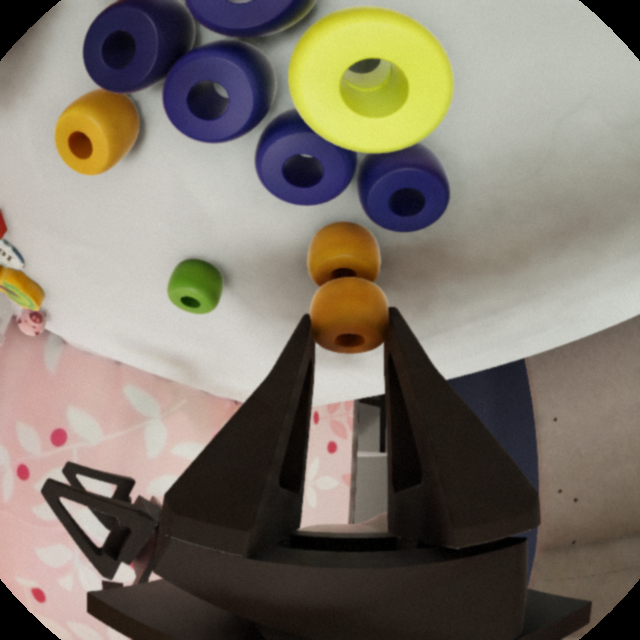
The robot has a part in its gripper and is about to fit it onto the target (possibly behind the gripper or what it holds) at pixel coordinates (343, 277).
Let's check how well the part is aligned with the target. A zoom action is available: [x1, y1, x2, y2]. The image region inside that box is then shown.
[290, 210, 440, 360]
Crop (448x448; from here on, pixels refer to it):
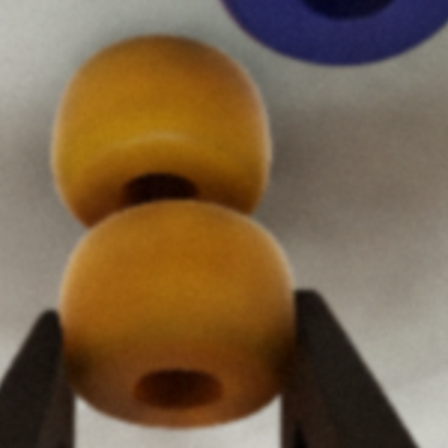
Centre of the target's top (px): (160,200)
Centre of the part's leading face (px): (178,257)
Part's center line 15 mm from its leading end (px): (178,363)
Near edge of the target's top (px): (159,132)
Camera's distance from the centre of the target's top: 10.7 cm
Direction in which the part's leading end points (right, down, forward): [0.05, -0.87, 0.49]
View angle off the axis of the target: 52°
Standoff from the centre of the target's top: 0.62 cm
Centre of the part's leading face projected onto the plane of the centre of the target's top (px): (178,217)
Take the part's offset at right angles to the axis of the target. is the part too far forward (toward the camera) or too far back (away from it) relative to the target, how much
too far back, 3.5 mm
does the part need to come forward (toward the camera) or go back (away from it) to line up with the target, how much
forward, 3.5 mm
